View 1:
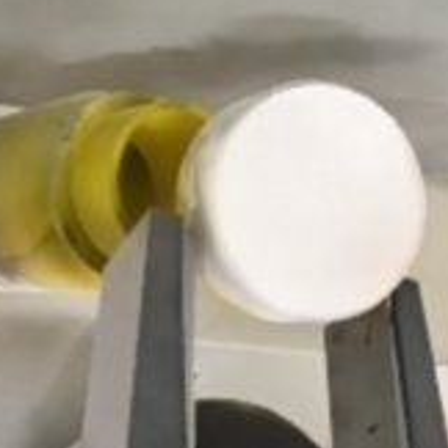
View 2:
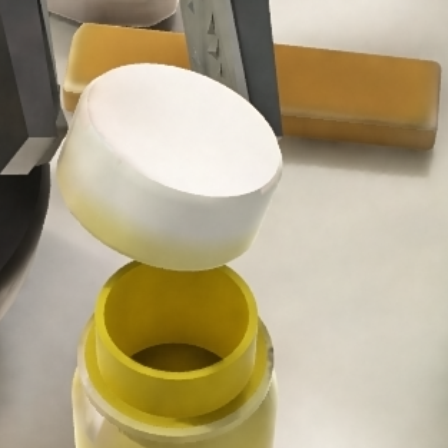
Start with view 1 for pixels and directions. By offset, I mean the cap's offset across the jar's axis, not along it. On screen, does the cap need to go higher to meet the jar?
Yes
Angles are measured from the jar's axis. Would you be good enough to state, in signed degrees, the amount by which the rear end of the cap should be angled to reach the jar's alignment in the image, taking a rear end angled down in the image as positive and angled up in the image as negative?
+3°
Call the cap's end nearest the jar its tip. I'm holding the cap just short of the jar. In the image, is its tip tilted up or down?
Down
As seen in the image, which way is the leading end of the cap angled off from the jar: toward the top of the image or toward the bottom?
bottom
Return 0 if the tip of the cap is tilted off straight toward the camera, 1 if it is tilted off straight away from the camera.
1
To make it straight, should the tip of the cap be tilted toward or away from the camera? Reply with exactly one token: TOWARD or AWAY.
TOWARD
